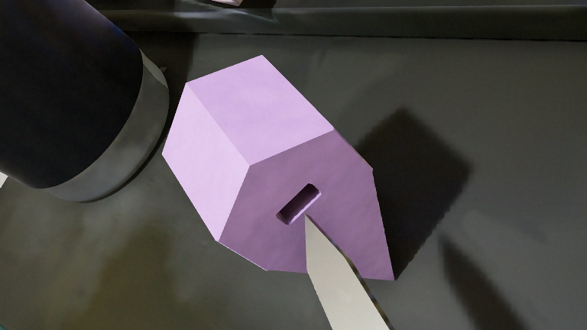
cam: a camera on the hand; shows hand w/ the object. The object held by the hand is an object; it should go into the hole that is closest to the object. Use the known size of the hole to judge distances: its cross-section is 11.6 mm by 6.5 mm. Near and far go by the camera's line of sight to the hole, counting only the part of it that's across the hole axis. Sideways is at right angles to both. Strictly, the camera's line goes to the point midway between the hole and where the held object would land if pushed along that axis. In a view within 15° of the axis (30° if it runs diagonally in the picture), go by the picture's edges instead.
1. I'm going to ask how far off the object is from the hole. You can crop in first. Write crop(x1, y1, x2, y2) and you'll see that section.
crop(220, 110, 420, 310)
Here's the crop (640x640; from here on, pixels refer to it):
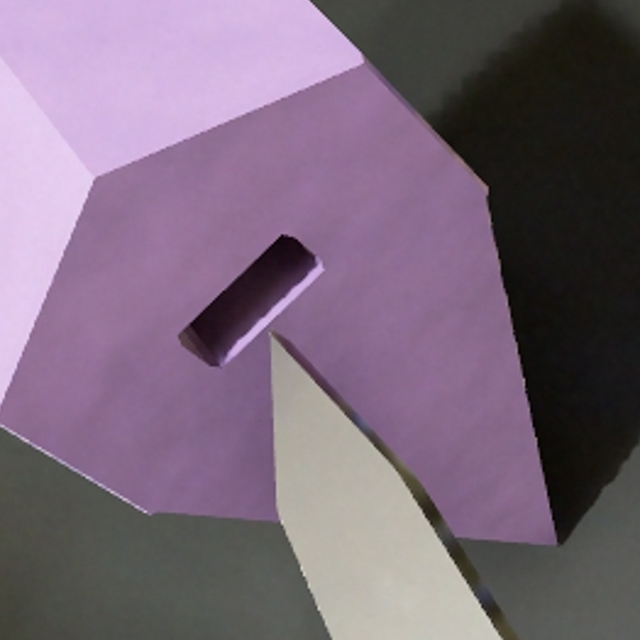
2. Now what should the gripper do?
Swing the object's rear end 13° right, pivoting on its leading end. Twist it 3° clockwise, as seen from its rear end. Shift the object 3 mm away from the camera. Then push it straight in.
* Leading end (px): (278, 334)
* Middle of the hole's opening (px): (251, 302)
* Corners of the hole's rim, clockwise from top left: (172, 339), (286, 230), (328, 266), (217, 371)
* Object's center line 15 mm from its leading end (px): (350, 504)
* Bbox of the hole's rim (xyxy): [172, 230, 328, 371]
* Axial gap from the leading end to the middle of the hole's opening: 6 mm
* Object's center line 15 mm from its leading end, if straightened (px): (389, 473)
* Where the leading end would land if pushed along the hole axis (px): (239, 285)
